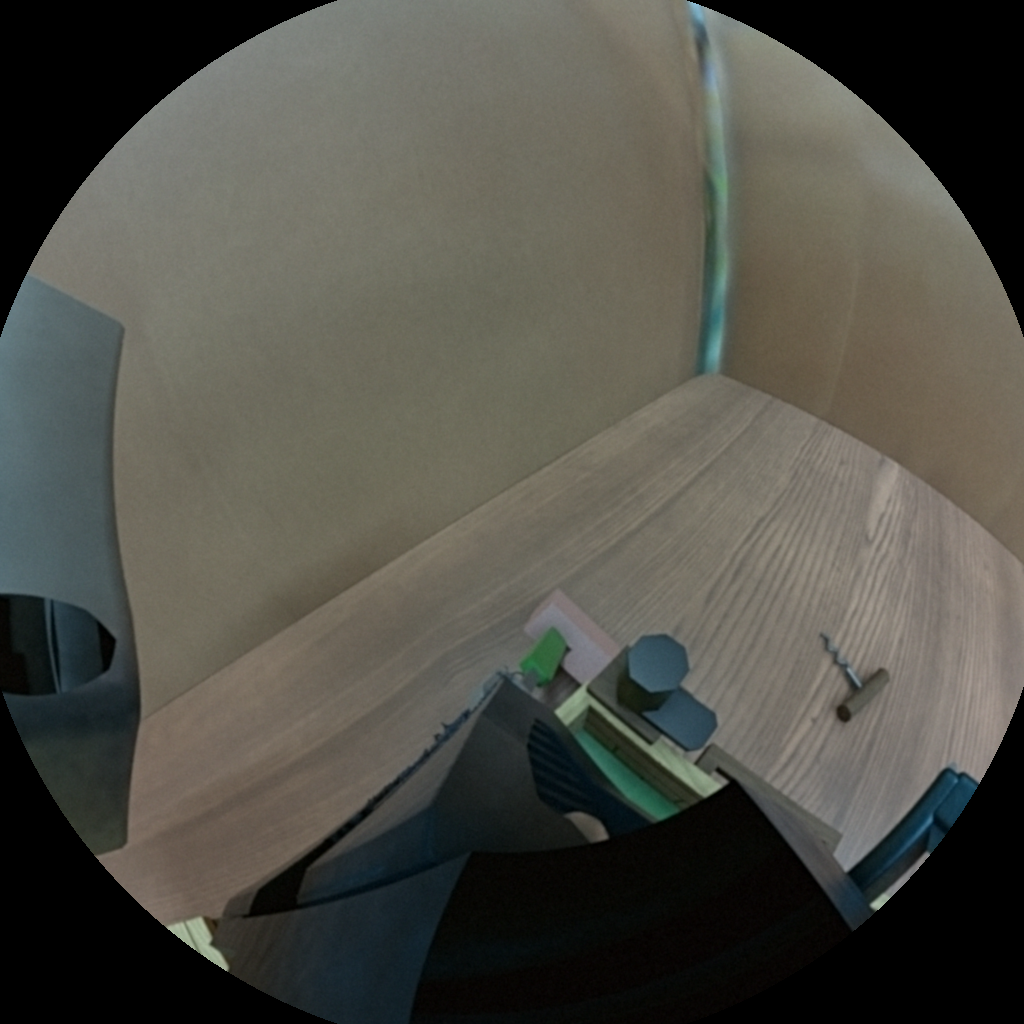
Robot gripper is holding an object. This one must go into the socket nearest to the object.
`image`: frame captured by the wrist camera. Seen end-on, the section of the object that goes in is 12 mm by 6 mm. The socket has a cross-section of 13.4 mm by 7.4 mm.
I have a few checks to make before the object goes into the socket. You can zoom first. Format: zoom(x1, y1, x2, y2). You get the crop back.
zoom(520, 590, 620, 690)
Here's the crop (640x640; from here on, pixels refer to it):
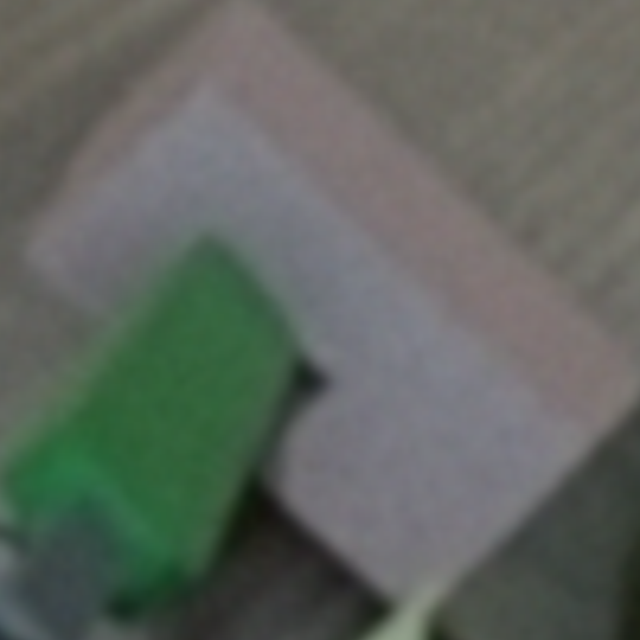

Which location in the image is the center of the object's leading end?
(231, 302)

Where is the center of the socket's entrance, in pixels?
(246, 359)

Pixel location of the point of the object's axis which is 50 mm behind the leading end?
(124, 477)

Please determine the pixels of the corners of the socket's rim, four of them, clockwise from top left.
(157, 335), (220, 274), (336, 383), (272, 442)

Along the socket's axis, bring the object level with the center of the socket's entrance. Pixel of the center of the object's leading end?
(234, 290)

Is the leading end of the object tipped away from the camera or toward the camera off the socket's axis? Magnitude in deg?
Away, 3 degrees

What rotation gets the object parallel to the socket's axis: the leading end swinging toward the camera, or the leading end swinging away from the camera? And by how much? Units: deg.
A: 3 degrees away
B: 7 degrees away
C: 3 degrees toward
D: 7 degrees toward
C

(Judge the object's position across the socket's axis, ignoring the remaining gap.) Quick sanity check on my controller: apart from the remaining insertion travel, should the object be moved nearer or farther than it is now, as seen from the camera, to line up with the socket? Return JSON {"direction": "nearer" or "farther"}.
{"direction": "farther"}

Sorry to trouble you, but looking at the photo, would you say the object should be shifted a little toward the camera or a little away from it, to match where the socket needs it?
away

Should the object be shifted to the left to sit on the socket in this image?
No

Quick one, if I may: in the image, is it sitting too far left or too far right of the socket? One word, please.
left

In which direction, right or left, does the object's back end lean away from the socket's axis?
Left

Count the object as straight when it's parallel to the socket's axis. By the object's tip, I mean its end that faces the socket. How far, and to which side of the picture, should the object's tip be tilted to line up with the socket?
4° to the left
